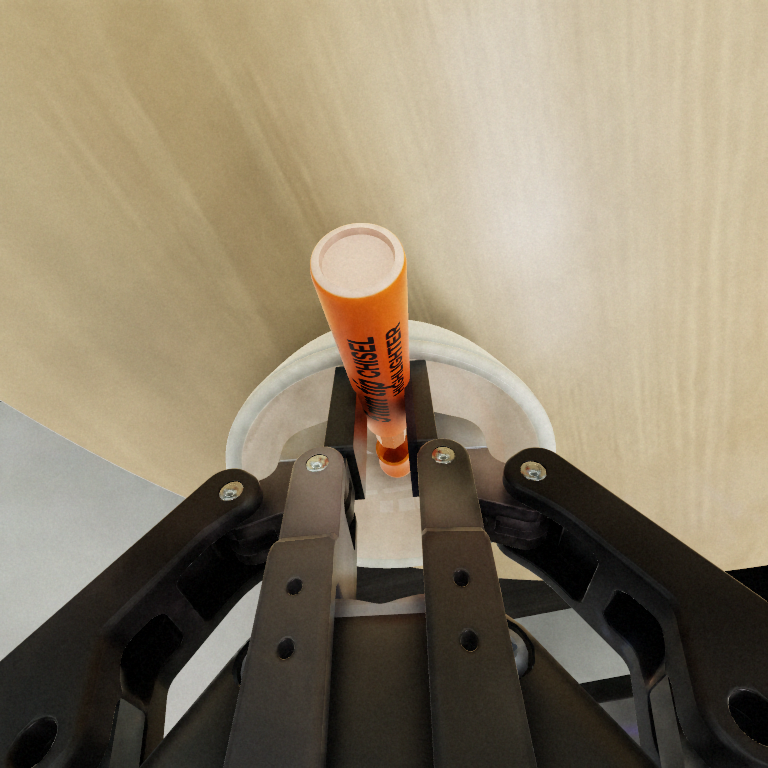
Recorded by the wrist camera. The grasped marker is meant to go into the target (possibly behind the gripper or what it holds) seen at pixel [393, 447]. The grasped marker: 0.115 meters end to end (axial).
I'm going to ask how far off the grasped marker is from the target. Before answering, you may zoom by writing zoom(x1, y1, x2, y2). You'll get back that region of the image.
zoom(350, 380, 450, 480)
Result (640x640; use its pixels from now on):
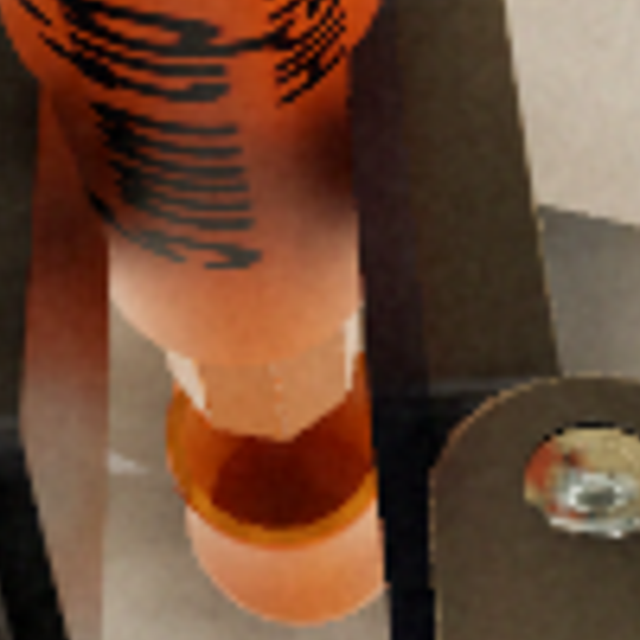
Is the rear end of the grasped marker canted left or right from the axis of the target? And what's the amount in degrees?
0 degrees
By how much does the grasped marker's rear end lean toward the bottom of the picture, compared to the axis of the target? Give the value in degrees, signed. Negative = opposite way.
0
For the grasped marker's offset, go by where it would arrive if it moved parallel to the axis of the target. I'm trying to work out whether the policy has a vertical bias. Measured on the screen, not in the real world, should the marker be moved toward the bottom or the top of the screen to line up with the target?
Bottom
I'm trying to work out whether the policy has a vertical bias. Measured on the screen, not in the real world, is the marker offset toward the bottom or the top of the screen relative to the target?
Top
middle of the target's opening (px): [279, 431]
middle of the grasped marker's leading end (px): [265, 347]
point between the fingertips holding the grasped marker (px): [213, 51]
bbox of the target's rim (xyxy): [181, 336, 378, 528]
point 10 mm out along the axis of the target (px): [272, 397]
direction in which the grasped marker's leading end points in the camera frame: [0.07, 0.39, 0.92]
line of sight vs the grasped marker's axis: 16 degrees
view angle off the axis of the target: 14 degrees
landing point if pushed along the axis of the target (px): [277, 406]
